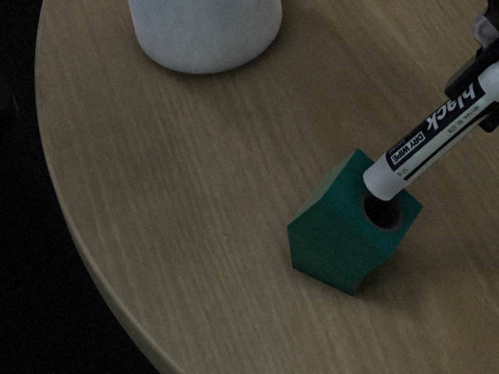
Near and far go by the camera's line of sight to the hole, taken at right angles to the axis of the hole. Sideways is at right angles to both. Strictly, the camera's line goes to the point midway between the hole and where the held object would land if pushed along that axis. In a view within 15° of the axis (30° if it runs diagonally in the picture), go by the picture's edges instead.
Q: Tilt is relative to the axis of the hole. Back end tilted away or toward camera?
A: away
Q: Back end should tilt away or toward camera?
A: toward
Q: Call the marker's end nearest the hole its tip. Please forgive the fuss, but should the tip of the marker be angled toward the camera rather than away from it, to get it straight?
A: No
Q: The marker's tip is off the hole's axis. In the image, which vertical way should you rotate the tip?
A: Up
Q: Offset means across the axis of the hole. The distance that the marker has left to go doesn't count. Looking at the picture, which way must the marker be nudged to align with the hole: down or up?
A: Down
